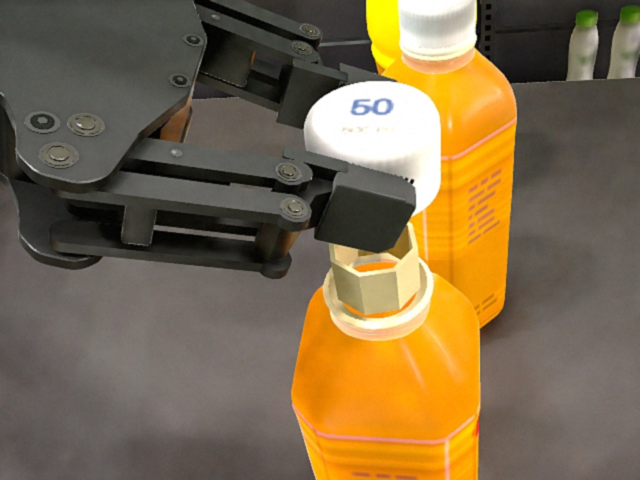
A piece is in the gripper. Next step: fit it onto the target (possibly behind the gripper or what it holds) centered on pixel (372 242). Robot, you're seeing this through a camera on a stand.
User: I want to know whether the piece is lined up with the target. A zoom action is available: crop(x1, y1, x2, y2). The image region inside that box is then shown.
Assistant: crop(230, 50, 560, 380)
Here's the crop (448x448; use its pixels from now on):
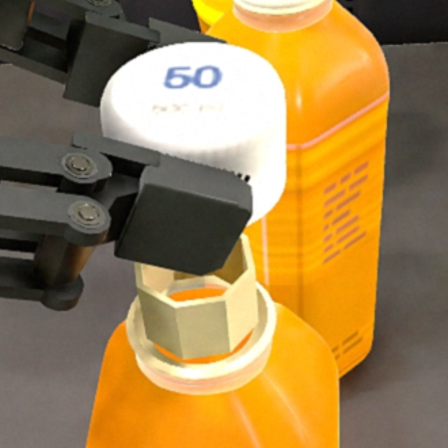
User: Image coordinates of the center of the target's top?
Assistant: (193, 261)
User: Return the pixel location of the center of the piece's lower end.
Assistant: (198, 179)
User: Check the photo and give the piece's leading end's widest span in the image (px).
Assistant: 174 px
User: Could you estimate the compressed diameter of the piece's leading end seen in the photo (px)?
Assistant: 111 px
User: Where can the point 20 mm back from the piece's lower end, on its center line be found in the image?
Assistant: (190, 90)
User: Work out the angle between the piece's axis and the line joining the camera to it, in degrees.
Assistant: 50°
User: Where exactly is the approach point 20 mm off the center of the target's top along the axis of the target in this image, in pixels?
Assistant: (183, 190)
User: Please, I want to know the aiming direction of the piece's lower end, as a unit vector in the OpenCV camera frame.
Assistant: [0.12, 0.71, 0.70]
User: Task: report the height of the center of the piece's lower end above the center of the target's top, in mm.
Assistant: 26.2 mm
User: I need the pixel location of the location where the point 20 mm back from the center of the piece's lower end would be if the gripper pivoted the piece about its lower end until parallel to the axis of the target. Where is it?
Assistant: (188, 92)
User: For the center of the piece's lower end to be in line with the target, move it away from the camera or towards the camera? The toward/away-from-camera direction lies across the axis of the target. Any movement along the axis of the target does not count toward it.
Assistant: away
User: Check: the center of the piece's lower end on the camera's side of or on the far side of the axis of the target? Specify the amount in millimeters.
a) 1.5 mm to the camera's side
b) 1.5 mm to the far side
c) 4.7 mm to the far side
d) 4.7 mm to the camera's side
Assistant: d
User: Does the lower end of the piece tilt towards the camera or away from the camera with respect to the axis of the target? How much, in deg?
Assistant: towards, 1°
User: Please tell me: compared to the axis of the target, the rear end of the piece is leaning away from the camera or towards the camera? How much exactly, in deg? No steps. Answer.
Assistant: away, 1°
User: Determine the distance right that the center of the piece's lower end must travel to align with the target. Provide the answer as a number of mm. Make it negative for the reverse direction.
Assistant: -2.9
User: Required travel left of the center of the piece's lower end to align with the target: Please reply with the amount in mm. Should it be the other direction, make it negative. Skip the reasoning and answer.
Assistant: 2.9
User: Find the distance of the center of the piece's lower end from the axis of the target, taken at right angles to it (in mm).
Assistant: 5.5 mm
